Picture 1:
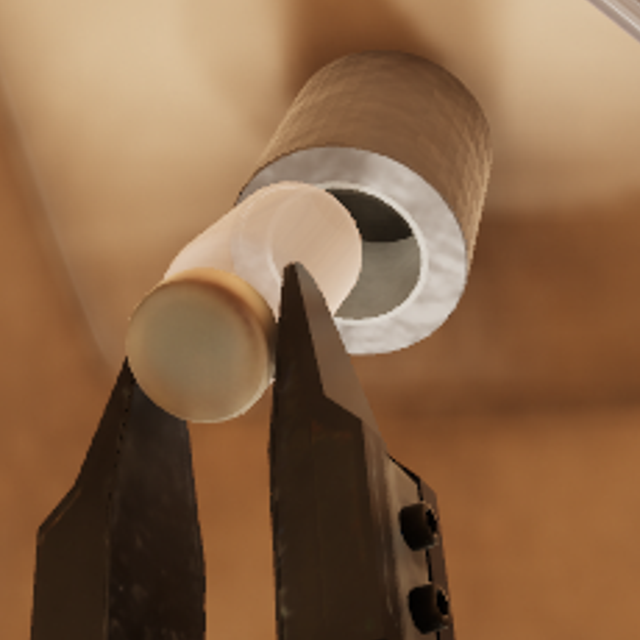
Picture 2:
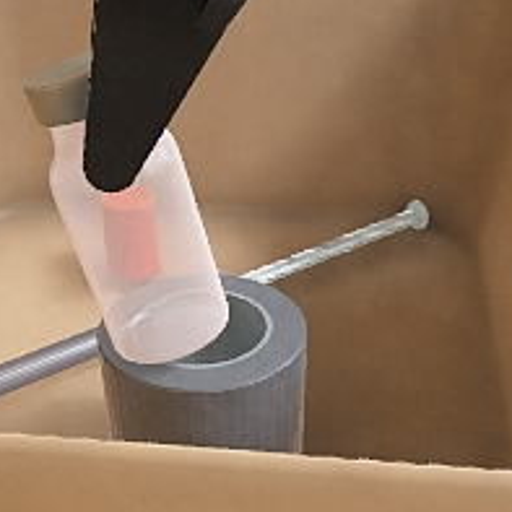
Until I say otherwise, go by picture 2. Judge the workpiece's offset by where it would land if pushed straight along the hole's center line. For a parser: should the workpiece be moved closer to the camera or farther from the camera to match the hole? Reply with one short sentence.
It should be moved farther from the camera.
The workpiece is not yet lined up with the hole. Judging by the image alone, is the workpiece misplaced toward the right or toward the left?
Toward the left
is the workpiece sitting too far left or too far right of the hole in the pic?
too far left
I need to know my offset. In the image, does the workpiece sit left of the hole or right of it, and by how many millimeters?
Left of it, 5.5 mm
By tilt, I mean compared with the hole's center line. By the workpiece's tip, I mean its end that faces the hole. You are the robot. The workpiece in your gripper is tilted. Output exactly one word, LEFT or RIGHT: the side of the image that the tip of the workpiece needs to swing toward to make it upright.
LEFT
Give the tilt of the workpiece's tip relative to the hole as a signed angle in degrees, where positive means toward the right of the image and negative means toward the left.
+14°
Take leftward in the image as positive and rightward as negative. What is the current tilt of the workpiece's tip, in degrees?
-14°
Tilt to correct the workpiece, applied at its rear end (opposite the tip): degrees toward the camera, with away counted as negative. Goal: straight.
5°
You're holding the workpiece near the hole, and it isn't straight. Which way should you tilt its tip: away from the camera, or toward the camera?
away
